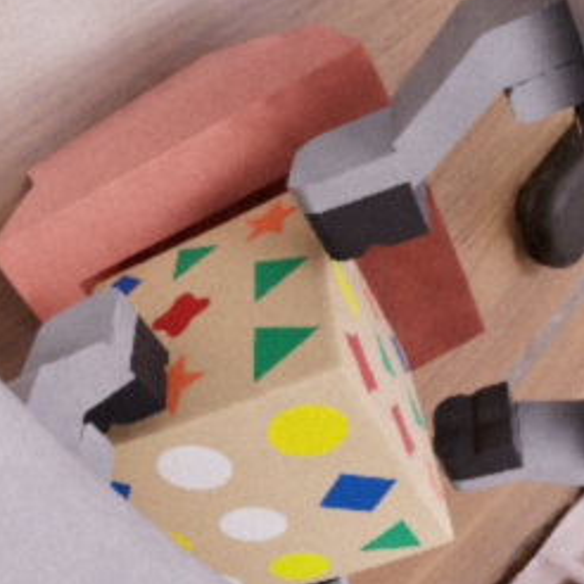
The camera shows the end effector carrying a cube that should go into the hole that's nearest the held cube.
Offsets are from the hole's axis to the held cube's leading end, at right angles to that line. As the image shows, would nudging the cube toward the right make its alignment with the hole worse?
Yes
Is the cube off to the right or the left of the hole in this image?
The right
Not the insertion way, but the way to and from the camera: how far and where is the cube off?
2 mm too close to the camera
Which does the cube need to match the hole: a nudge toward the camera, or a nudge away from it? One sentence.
It needs a nudge away from the camera.
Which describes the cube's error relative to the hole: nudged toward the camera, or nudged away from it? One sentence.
It's nudged toward the camera.
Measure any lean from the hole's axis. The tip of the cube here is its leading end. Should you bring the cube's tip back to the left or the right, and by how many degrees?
The left, 6°
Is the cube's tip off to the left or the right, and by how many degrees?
The right, 6°
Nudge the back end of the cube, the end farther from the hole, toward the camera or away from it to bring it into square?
Toward the camera
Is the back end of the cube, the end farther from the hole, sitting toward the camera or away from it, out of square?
Away from it
